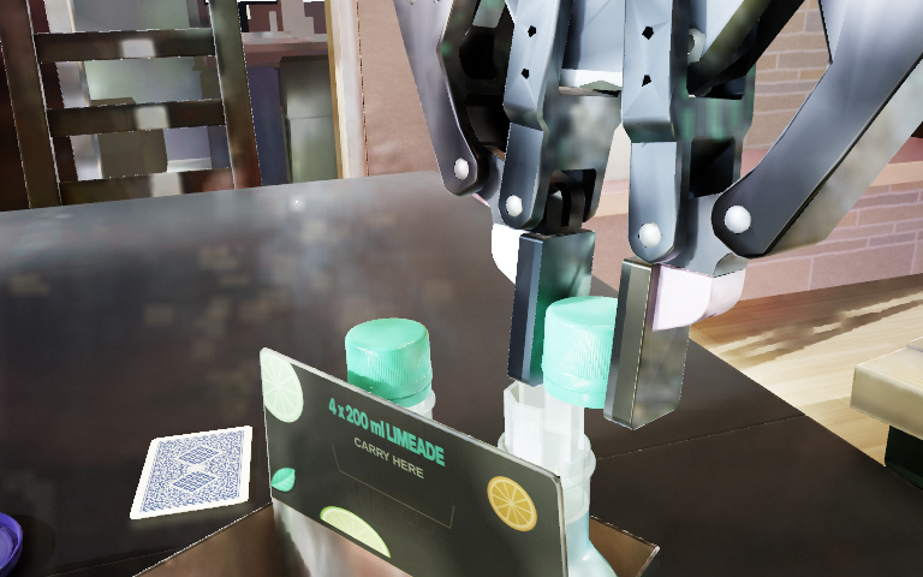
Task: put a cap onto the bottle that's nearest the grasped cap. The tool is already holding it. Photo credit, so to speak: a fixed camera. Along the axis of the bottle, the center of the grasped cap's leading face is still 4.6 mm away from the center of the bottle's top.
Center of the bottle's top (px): x=543, y=392
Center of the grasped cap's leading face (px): x=593, y=386
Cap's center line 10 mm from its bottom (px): x=595, y=348
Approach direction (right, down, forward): [0.04, 0.94, 0.34]
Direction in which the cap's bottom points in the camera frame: [-0.01, 0.96, 0.29]
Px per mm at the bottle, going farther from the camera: 1.8
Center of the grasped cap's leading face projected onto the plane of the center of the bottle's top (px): x=593, y=403

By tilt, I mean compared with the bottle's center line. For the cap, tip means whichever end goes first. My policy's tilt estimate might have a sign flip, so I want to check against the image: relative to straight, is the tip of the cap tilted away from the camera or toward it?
The tip is tilted toward the camera.

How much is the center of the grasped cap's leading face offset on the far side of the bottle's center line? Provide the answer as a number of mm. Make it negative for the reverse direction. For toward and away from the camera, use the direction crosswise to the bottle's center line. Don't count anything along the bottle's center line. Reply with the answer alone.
-5.3

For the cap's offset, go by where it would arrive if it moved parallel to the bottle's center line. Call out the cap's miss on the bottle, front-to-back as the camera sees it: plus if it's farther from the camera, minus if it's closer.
-5.3 mm

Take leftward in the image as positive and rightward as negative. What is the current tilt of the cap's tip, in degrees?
2°
